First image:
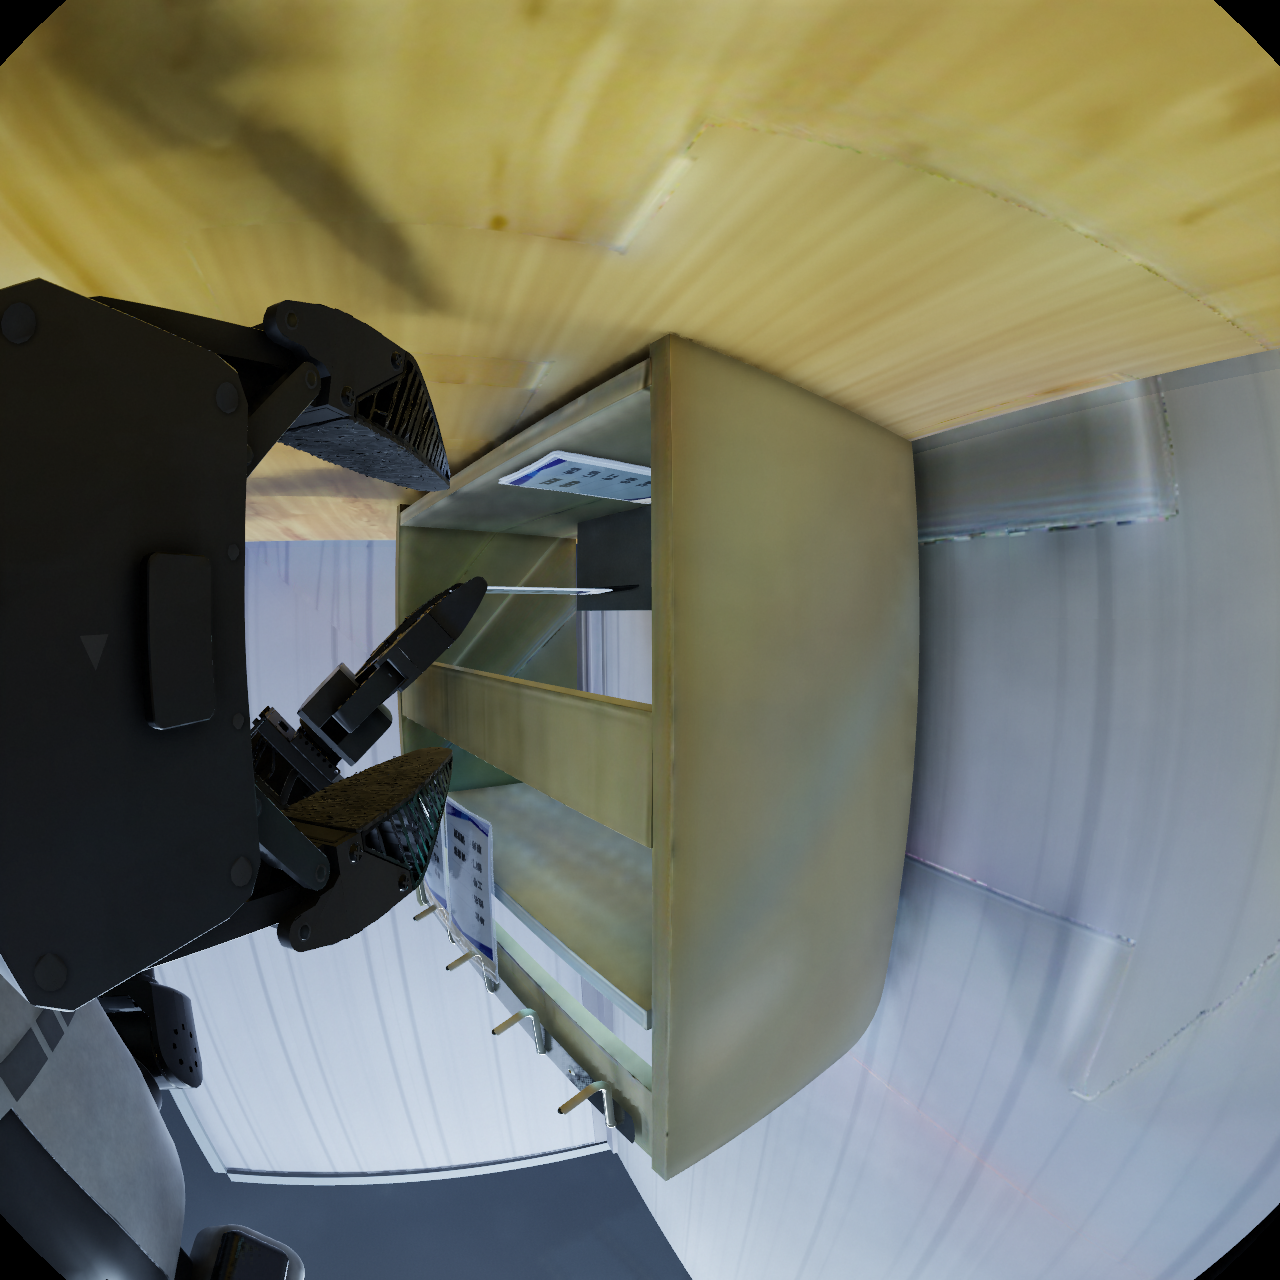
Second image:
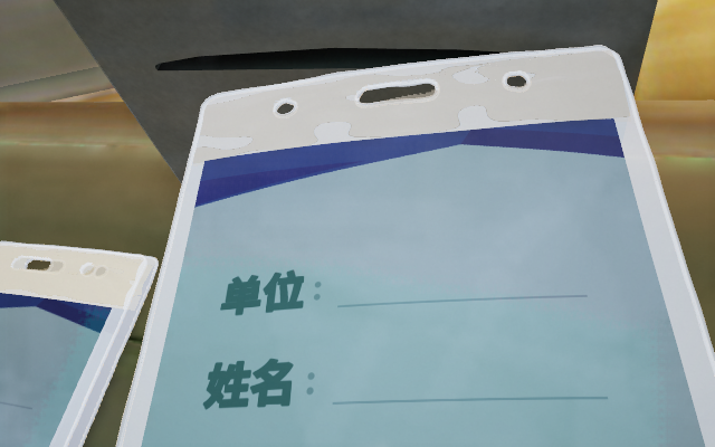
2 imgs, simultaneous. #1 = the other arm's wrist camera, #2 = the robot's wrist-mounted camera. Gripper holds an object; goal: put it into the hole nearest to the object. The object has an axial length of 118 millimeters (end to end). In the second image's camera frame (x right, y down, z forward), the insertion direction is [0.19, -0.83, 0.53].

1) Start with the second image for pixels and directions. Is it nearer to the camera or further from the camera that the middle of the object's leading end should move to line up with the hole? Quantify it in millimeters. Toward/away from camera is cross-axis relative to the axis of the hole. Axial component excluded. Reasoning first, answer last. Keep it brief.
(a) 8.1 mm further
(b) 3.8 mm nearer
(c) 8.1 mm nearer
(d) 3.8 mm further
The second image: leading end at (397, 69), hole at (322, 58)
The first image: leading end at (595, 592), hole at (611, 589)
Let g be the gap along the axis, d the offset away from the second image's camera, and s the offset to the right in the second image
s ≈ 13.8 mm
In the second image it looks -2.7 mm out along the axis: 0.7 g + 0.71 d - 0.06 s = -2.7
In the first image it looks 13.5 mm out along the axis: 0.83 g - 0.19 d + 0.53 s = 13.5
Solving: g = 5.6 mm, d = -8.1 mm
Answer: a
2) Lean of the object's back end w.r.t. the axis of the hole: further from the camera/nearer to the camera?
nearer
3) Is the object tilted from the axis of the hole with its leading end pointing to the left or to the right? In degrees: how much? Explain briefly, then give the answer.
Leading end at (397, 69)
50 mm back along its center line: (399, 328)
If it were straight, that would be at (338, 325)
The difference has a component of 56.6 px to the right
At about 7.43 px/mm, that's 56.6 / 7.43 = 7.6 mm
Its back end leans asin(7.6 / 50) = 9° that way, so its leading end points to the left
Answer: 9° left
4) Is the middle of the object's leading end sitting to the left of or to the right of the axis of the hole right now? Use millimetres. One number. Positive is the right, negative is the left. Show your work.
Leading end at (397, 69), hole at (322, 58)
Gap along the axis ≈ 5.7 mm
Pushed straight in, it lands at (402, 47)
Its miss has a component of 73.4 px to the right
Scale that way ≈ 5.31 px/mm
Offset = 73.4 / 5.31 = 13.8 mm
Answer: 13.8
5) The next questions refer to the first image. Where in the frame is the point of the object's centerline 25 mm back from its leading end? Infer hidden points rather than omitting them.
(567, 591)
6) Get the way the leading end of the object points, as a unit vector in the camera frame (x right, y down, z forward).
[0.89, -0.01, 0.46]
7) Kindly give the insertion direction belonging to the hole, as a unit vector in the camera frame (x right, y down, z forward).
[0.80, -0.02, 0.60]
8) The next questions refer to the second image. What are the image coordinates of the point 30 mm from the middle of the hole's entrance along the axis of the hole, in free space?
(282, 181)
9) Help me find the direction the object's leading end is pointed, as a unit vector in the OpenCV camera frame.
[0.03, -0.83, 0.56]
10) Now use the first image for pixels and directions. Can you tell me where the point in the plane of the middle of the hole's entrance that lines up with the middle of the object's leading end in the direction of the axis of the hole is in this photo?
(601, 592)
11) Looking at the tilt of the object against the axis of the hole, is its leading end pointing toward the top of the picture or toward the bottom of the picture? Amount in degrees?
0°
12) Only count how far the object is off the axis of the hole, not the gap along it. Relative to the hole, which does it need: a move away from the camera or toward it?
toward
